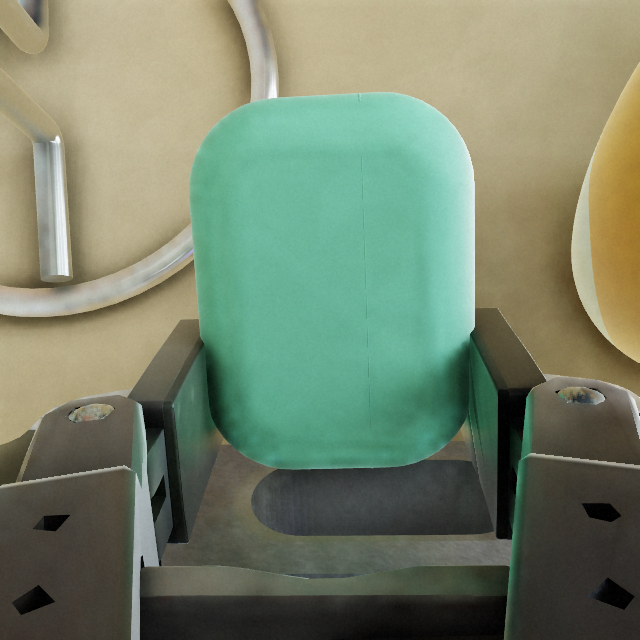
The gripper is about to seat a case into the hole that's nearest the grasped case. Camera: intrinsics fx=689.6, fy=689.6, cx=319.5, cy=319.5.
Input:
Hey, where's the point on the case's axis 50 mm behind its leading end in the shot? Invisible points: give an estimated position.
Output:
[329, 164]

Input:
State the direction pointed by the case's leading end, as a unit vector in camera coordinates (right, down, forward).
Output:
[0.04, 0.98, 0.19]

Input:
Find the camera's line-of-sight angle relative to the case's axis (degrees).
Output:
67°

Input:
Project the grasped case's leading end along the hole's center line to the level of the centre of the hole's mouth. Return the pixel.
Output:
[343, 509]

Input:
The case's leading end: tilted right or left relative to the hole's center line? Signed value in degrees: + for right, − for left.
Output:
1

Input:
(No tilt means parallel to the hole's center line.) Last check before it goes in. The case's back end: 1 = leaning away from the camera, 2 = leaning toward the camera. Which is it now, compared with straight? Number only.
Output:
1

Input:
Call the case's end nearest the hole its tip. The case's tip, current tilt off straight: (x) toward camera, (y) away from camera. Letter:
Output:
x

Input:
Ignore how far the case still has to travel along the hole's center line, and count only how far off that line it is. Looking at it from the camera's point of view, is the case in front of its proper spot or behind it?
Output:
front

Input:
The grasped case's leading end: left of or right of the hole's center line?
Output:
left

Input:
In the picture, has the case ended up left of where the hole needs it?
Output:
Yes
